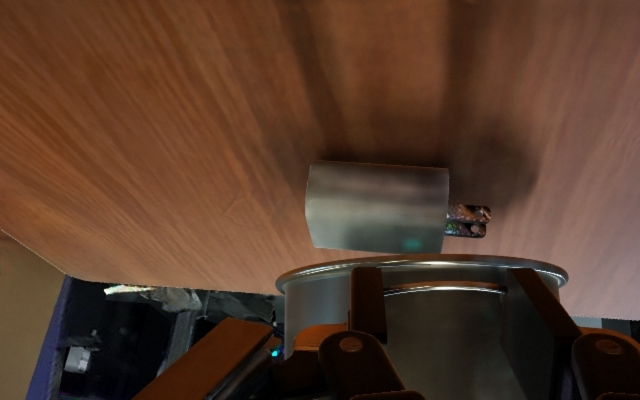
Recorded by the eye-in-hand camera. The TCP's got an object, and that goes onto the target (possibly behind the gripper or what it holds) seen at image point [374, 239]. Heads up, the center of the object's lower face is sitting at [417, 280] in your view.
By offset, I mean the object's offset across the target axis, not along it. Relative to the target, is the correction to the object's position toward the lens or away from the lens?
Away from the lens

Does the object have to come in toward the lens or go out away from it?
out

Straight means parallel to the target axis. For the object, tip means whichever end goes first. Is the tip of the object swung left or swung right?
It's swung left.

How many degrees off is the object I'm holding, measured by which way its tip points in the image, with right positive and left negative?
-7°

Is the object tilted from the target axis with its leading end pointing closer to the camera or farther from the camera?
Closer

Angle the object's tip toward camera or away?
away
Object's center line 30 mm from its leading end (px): [421, 372]
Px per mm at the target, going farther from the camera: 1.1
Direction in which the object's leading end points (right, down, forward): [0.00, -0.96, 0.27]
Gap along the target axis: 14 mm
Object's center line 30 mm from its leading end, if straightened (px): [411, 369]
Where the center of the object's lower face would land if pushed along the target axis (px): [419, 241]
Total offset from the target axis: 16 mm
